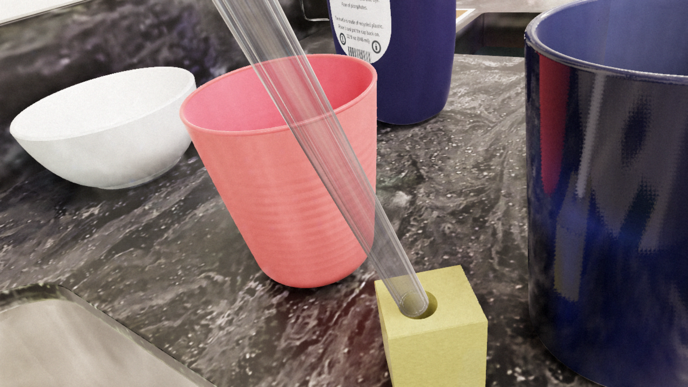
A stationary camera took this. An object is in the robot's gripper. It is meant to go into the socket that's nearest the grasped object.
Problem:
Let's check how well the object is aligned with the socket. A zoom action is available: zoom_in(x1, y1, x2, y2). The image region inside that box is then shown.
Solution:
zoom_in(300, 197, 490, 387)
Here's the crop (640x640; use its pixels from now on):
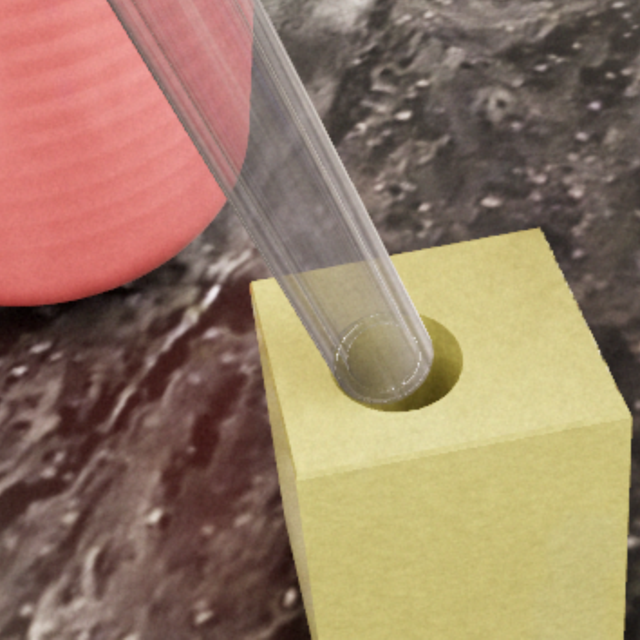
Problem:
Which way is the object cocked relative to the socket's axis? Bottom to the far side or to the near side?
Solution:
far side
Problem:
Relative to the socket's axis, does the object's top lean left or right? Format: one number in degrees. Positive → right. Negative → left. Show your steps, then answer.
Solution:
Bottom at (382, 357)
30 mm back along its center line: (277, 167)
If it were straight, that would be at (359, 97)
The difference has a component of 85.8 px left
At about 12.74 px/mm, that's 85.8 / 12.74 = 6.7 mm
Its top leans asin(6.7 / 30) = 13° that way, so its bottom points right
Final answer: -13
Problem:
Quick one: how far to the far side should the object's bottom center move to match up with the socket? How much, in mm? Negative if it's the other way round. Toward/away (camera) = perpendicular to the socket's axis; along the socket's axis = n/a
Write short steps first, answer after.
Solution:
Bottom at (382, 357), socket at (395, 359)
Gap along the axis ≈ 1.5 mm
Pushed straight in, it lands at (383, 369)
Its miss has a component of 8.8 px to the near side
Scale that way ≈ 8.38 px/mm
Offset = 8.8 / 8.38 = 1.1 mm
Final answer: 1.1
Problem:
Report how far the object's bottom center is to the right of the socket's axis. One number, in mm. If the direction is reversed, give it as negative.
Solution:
-1.1
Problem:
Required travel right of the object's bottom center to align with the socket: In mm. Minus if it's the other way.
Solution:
1.1
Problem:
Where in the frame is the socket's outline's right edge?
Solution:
(462, 356)
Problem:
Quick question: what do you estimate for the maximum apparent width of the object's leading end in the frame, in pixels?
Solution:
103 px
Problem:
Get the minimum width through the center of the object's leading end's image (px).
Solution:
89 px
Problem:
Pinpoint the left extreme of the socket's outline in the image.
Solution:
(328, 363)
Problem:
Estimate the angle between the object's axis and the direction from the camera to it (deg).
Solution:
33°
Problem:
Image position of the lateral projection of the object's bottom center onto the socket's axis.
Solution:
(394, 348)
